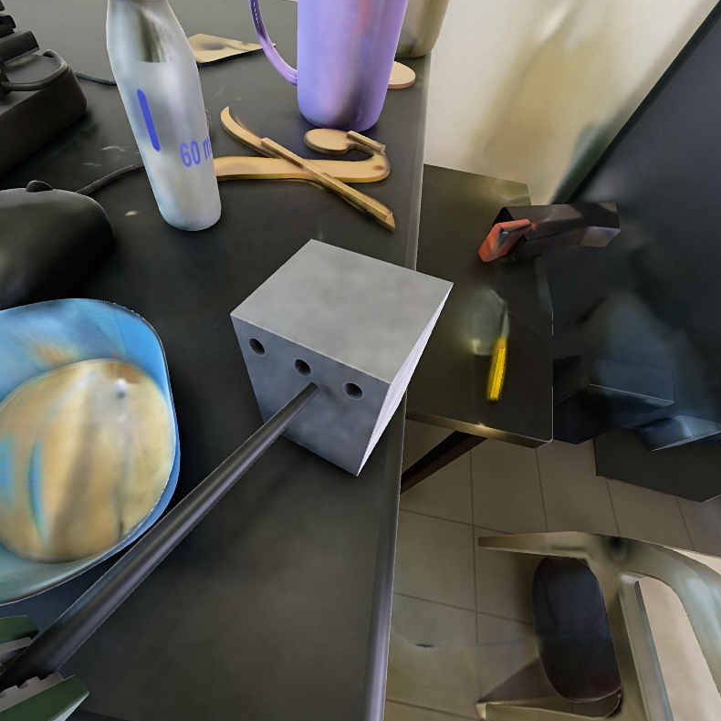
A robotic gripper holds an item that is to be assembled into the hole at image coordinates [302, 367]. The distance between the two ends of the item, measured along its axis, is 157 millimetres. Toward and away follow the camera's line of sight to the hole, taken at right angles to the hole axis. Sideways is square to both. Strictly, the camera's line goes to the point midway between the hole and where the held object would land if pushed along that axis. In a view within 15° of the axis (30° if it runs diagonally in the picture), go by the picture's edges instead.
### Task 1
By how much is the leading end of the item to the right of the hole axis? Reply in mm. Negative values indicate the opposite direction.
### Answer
6.3
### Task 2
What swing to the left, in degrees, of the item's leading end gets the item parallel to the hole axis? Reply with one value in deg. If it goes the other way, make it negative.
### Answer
7
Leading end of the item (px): (316, 385)
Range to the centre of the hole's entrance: 8.3 cm
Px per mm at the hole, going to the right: 3.5
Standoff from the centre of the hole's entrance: 1.4 mm
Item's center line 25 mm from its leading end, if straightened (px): (265, 451)
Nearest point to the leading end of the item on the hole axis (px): (299, 370)
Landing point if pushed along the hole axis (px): (318, 382)
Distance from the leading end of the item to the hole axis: 6.3 mm
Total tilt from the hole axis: 7°
